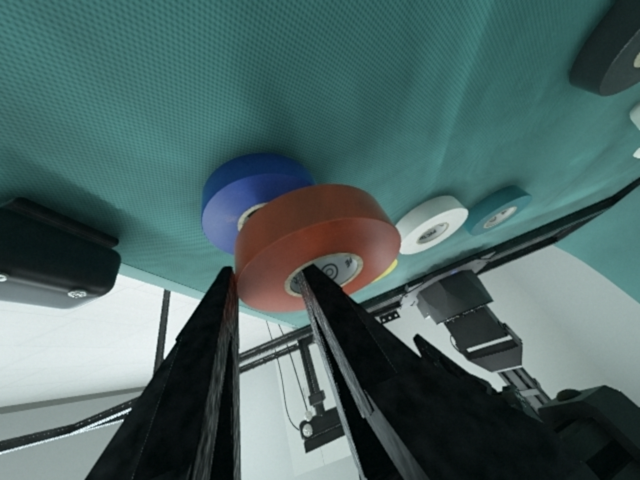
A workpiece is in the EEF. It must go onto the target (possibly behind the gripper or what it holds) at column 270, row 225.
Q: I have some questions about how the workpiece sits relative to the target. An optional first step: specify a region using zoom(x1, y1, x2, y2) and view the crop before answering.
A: zoom(100, 0, 460, 360)
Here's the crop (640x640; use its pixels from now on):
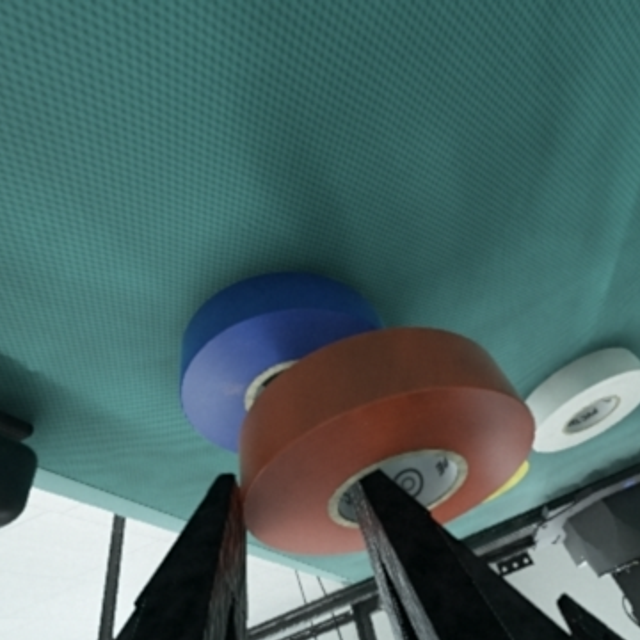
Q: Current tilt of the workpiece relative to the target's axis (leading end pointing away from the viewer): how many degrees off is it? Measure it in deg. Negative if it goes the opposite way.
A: +3
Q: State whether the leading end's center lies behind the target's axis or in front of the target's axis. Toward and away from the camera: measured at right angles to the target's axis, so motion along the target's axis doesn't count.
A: in front
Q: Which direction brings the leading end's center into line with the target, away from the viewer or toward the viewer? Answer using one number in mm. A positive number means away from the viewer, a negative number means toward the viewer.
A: +8.5
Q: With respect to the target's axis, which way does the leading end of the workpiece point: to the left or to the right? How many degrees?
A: 1° right
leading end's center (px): (380, 436)
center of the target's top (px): (302, 400)
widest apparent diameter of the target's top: 223 px
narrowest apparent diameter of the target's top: 149 px
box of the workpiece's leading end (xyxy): [237, 325, 501, 503]
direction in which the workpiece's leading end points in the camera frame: [-0.29, -0.76, 0.58]
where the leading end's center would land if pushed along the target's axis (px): (354, 368)
